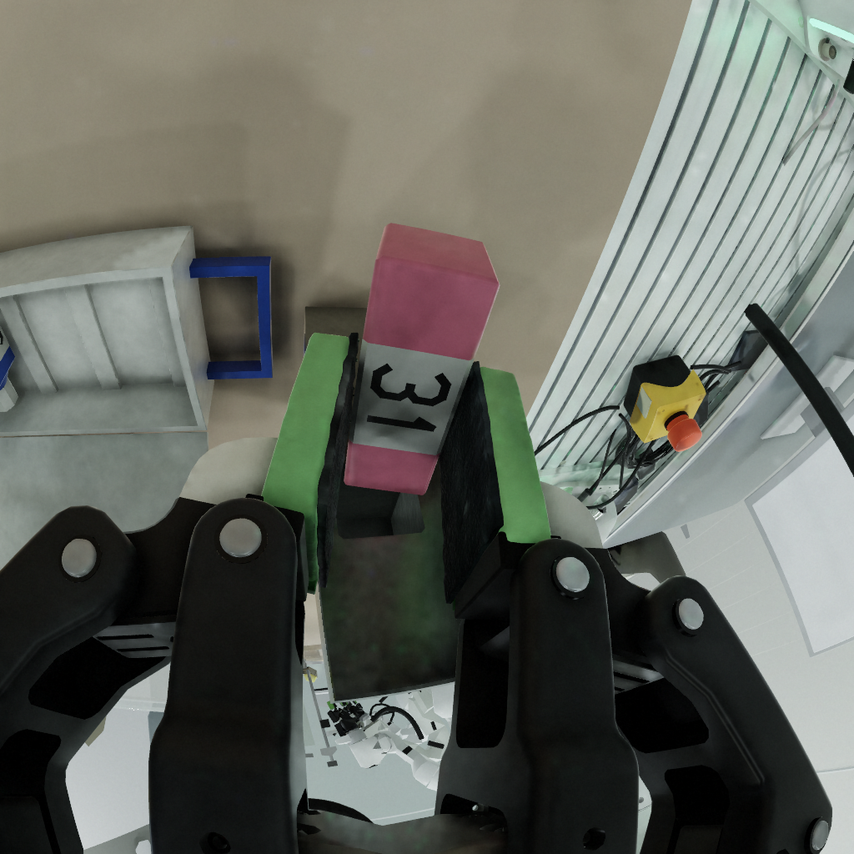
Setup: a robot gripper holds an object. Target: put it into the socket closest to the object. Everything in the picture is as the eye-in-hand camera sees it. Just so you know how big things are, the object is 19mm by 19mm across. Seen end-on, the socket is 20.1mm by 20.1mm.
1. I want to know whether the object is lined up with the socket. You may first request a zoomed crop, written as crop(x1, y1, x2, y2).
crop(140, 190, 660, 710)
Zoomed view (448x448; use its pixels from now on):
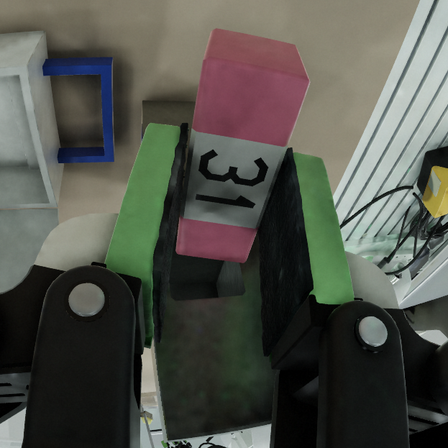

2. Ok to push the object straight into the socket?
Not yet. Swing the object's tail end 6° towards the camera, pivoting on its leading end. Twist it 13° counterclockwise, as seen from its tail end. Move the object 8.7 mm towards the camera. Then push it straight in.

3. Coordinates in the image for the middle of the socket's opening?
[204, 264]

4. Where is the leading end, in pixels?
[212, 234]

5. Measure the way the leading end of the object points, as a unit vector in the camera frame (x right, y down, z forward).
[-0.22, 0.70, 0.68]

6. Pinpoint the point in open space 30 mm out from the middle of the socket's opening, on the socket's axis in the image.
[223, 195]

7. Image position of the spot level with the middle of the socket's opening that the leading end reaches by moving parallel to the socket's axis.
[210, 239]

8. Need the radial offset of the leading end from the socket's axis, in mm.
8.7 mm
